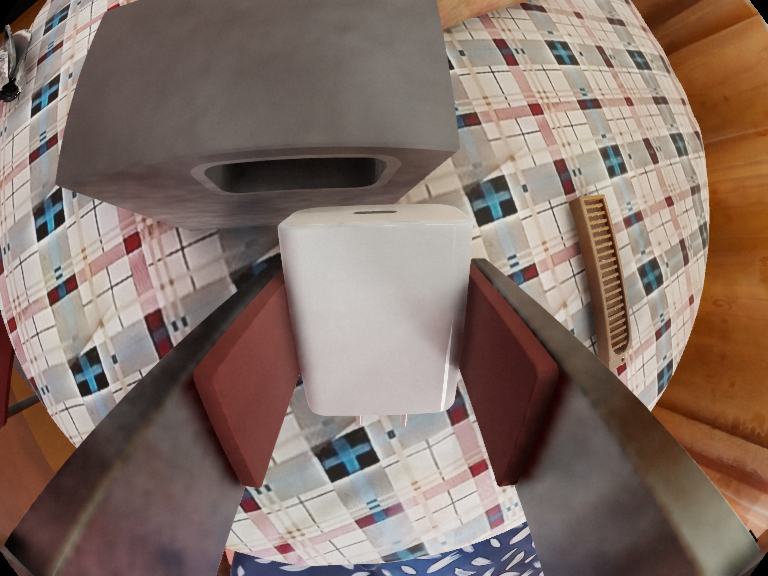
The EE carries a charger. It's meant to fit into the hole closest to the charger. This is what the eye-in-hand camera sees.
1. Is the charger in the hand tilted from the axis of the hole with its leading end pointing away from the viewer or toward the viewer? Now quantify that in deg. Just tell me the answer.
21° toward

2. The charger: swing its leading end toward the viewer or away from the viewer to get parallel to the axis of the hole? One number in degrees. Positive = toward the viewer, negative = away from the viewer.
-21

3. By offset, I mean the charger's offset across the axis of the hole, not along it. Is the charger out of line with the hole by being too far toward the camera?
Yes

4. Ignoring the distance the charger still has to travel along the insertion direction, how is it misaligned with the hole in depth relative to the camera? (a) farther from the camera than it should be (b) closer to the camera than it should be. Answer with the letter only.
b

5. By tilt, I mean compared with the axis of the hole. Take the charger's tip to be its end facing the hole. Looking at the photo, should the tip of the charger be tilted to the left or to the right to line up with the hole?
To the right.

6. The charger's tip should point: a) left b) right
b

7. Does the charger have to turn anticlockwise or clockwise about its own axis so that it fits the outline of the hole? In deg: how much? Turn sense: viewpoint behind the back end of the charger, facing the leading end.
11° clockwise

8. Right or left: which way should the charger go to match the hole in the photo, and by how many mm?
Left, 17 mm

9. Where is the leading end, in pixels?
(375, 212)

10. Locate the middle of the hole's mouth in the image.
(296, 176)

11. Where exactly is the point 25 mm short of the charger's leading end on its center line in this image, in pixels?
(378, 319)

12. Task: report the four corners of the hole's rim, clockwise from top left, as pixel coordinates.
(196, 167), (393, 158), (372, 187), (226, 194)

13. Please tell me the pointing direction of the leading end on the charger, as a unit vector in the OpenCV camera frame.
[-0.02, -0.91, -0.40]

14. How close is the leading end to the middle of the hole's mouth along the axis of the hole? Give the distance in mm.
10 mm

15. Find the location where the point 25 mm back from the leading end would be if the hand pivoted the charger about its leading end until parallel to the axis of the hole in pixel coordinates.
(381, 333)

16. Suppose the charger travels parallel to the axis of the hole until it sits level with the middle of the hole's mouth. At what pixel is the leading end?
(372, 165)
